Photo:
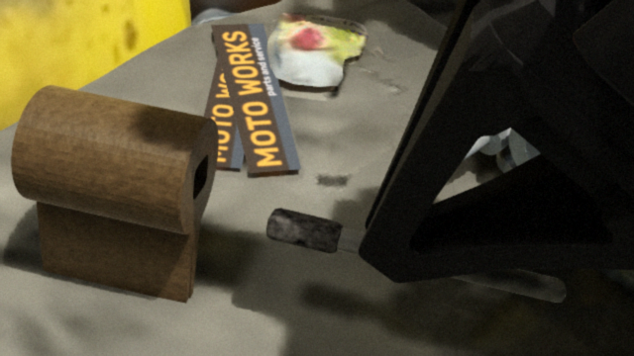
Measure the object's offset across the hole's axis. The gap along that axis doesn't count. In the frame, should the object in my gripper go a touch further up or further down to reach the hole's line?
up
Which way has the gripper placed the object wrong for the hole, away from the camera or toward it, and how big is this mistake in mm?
Toward the camera, 2.5 mm.
